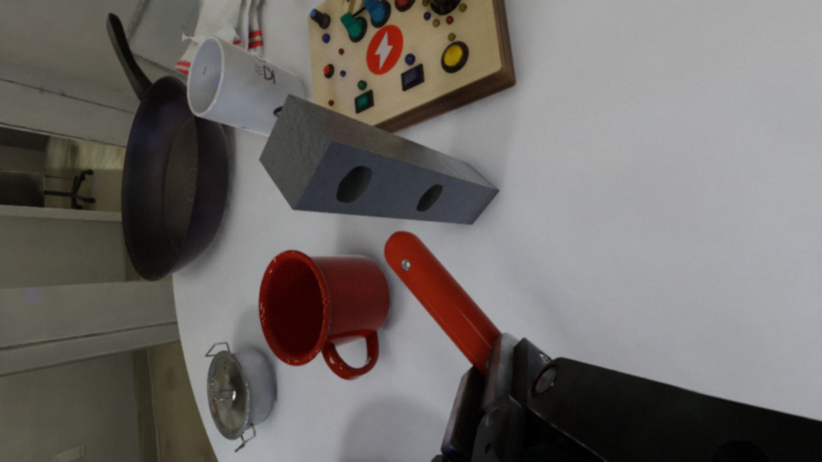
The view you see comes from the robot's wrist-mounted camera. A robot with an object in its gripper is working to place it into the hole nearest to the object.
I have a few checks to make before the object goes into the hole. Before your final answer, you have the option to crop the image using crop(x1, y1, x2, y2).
crop(290, 90, 550, 350)
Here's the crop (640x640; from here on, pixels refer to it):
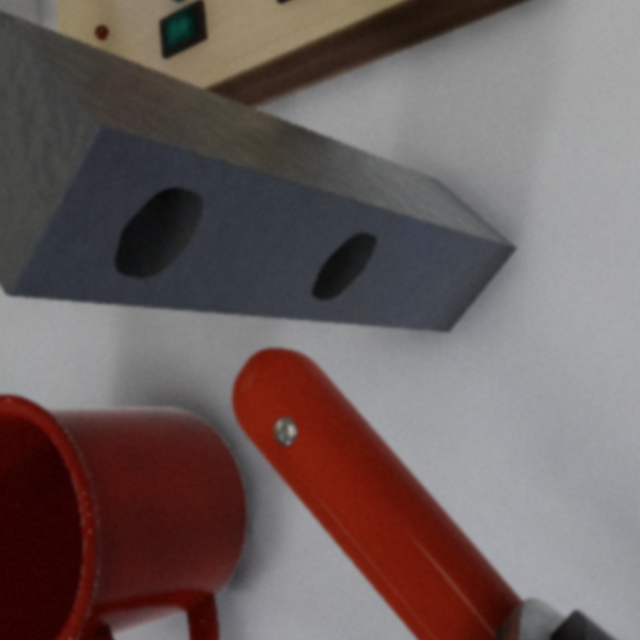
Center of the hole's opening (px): (158, 234)
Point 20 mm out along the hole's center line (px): (218, 303)
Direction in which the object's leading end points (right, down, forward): [-0.60, -0.65, 0.47]
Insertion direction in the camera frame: [-0.59, -0.66, 0.46]
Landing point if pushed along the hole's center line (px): (175, 273)
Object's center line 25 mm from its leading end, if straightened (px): (333, 462)
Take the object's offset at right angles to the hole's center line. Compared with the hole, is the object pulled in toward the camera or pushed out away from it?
Pushed out
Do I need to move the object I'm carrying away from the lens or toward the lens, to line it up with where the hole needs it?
I need to move it toward the lens.
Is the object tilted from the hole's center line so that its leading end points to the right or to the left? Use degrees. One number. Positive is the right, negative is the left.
-1.0
